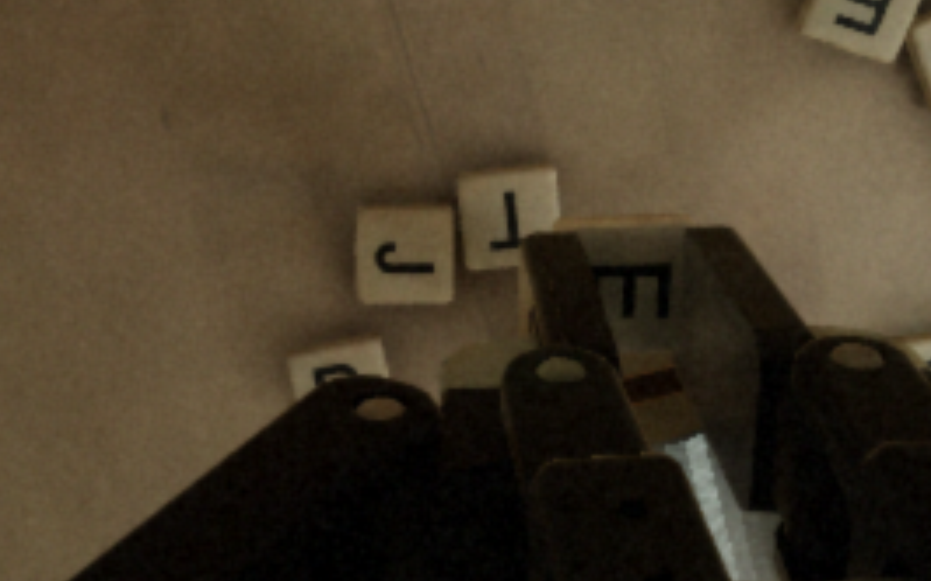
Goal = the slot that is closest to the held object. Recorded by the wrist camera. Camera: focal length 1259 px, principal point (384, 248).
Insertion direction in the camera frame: [0.28, 0.93, 0.22]
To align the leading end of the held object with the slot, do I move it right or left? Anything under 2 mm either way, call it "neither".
neither
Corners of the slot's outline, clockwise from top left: (546, 400), (703, 358), (718, 381), (552, 424)
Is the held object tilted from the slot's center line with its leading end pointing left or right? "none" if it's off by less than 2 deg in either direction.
Left
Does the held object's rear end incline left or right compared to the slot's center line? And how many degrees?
Right, 15 deg
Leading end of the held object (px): (620, 348)
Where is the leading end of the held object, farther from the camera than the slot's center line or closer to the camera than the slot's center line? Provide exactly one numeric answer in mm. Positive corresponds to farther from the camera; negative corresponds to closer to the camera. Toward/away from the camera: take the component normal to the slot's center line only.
-11
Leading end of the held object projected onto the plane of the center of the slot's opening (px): (638, 417)
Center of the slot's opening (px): (629, 390)
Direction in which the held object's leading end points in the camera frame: [0.04, 0.93, 0.36]
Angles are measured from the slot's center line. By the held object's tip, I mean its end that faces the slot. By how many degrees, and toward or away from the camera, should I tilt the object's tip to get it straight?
7 degrees, toward the camera.
